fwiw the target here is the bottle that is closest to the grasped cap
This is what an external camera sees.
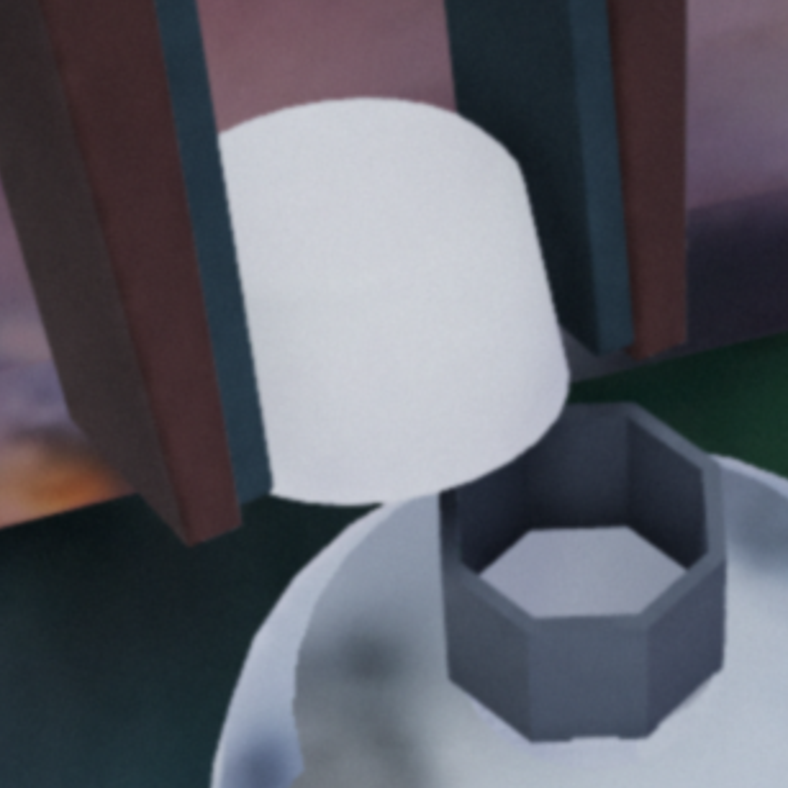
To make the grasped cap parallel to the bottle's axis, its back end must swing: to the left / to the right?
right
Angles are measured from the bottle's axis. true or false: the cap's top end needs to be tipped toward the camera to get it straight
true
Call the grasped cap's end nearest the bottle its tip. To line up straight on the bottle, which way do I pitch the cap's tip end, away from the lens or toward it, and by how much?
Away from the lens, 18°
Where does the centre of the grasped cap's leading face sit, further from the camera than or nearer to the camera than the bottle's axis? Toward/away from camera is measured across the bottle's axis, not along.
further
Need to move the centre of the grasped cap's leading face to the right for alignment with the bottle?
yes
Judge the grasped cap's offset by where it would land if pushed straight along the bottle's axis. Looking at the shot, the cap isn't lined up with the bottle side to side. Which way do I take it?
Right
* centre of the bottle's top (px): (582, 513)
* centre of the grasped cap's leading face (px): (385, 398)
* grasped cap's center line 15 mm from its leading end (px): (355, 228)
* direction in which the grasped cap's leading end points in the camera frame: [0.09, 0.80, 0.60]
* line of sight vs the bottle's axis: 37°
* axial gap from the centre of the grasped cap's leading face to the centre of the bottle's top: 8.3 mm
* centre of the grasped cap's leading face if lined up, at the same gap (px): (581, 446)
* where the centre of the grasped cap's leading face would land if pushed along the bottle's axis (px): (390, 465)
